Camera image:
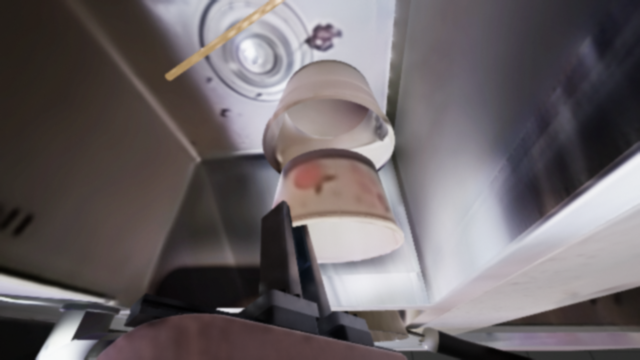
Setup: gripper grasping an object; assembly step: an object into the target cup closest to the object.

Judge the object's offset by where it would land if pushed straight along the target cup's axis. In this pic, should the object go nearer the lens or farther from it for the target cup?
Nearer
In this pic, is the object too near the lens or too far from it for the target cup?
Too far
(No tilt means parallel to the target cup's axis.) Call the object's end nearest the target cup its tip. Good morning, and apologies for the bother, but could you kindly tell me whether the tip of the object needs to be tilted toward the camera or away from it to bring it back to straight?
Away
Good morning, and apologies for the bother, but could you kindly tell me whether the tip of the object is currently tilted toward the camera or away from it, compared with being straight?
Toward
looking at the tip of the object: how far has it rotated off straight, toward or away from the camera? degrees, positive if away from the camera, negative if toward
-5°
